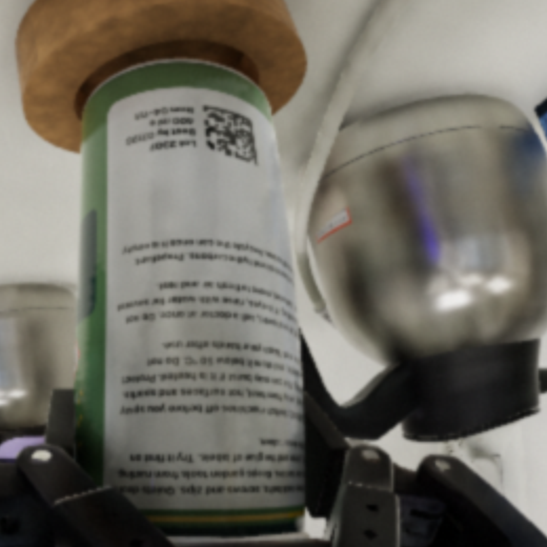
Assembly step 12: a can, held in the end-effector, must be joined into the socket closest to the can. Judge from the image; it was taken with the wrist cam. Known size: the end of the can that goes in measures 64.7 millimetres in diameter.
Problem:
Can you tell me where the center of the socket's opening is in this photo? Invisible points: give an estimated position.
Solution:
[167, 96]
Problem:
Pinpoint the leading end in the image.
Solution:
[176, 118]
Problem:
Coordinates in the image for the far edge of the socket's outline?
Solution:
[178, 135]
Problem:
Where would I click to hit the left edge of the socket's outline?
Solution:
[77, 117]
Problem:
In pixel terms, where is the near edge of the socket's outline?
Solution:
[153, 43]
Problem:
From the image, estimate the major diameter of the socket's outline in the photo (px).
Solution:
188 px
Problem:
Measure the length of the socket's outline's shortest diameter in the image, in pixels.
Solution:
95 px
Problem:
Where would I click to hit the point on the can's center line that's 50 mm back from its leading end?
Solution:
[184, 248]
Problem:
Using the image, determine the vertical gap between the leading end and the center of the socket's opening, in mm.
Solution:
9.4 mm
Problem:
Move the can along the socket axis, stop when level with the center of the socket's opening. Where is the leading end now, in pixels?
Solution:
[171, 95]
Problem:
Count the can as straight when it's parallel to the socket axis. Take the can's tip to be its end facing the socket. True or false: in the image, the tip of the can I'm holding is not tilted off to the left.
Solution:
True
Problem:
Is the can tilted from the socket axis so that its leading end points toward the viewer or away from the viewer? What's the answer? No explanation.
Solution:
Away
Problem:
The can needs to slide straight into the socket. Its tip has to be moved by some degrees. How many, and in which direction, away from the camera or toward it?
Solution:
10 degrees, toward the camera.
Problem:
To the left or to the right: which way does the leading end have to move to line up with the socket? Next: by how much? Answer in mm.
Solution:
Left, 1.1 mm
